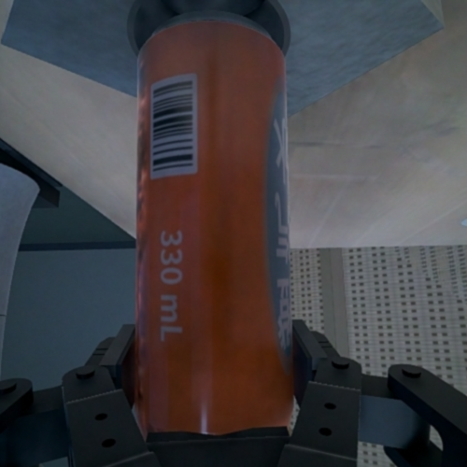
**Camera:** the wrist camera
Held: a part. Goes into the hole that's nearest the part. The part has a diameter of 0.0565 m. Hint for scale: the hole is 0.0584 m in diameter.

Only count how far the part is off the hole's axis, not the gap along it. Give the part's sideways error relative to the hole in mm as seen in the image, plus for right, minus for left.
+1.0 mm
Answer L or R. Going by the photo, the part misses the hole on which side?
R
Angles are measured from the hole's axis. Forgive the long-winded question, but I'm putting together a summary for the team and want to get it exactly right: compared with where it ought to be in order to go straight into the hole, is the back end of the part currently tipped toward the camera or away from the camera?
Away
